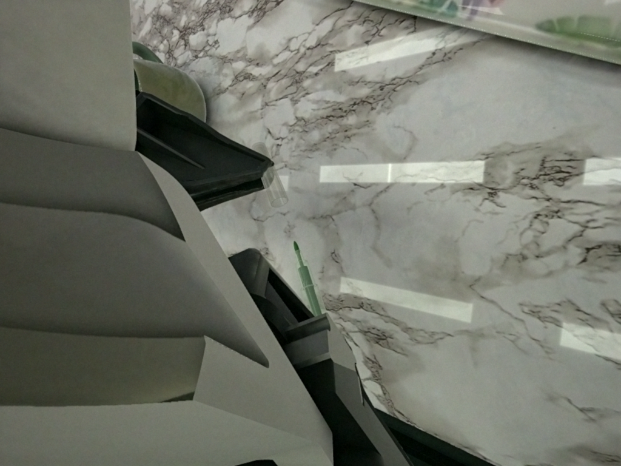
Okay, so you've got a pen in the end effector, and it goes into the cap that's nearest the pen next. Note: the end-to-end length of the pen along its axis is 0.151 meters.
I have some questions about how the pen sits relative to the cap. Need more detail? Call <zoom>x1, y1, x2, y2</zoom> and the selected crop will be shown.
<zoom>240, 190, 350, 300</zoom>
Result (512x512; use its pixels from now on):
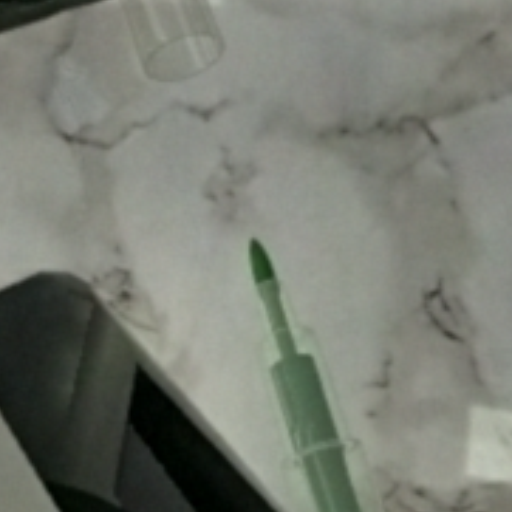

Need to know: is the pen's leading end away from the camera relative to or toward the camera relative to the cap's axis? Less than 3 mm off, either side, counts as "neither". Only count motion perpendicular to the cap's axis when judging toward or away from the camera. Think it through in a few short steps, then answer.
Leading end at [252, 238], cap at [184, 57]
Gap along the axis ≈ 22.1 mm
Pushed straight in, it lands at [191, 82]
Its miss has a component of 26.3 px away from the camera
Scale that way ≈ 4.07 px/mm
Offset = 26.3 / 4.07 = 6.5 mm
Answer: Away

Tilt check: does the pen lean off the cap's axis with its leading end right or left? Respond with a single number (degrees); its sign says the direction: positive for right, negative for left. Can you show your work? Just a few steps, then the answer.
Leading end at [252, 238]
30 mm back along its center line: [327, 480]
If it were straight, that would be at [345, 473]
The difference has a component of 18.8 px left
At about 9.16 px/mm, that's 18.8 / 9.16 = 2.1 mm
Its tail end leans asin(2.1 / 30) = 4° that way, so its leading end points right
Answer: +4

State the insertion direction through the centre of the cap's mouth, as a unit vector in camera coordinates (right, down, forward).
[-0.36, -0.85, 0.39]

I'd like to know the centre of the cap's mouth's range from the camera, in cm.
18.4 cm

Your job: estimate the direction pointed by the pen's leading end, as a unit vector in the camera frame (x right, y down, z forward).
[-0.29, -0.87, 0.39]

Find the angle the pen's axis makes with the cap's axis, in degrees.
4°
